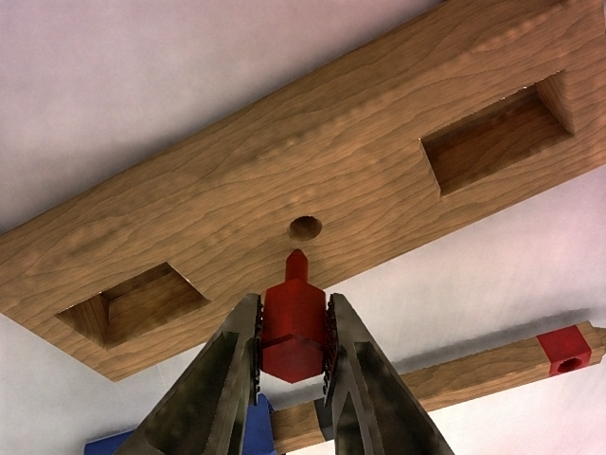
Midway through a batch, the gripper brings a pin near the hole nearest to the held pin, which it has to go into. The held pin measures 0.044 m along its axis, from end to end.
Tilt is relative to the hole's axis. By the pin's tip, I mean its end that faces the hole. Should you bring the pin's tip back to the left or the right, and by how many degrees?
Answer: The left, 10°
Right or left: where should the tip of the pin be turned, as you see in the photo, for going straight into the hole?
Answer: left
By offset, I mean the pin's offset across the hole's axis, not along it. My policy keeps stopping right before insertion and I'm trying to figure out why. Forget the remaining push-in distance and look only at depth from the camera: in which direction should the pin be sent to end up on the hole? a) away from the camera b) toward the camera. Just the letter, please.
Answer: b
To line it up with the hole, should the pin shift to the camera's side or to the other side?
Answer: the camera's side
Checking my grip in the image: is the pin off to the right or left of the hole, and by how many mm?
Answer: Left, 4 mm
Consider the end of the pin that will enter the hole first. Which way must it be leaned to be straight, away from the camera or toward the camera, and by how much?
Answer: Toward the camera, 11°
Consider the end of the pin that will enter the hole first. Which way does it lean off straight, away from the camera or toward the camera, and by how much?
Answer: Away from the camera, 11°
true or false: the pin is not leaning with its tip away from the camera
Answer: false
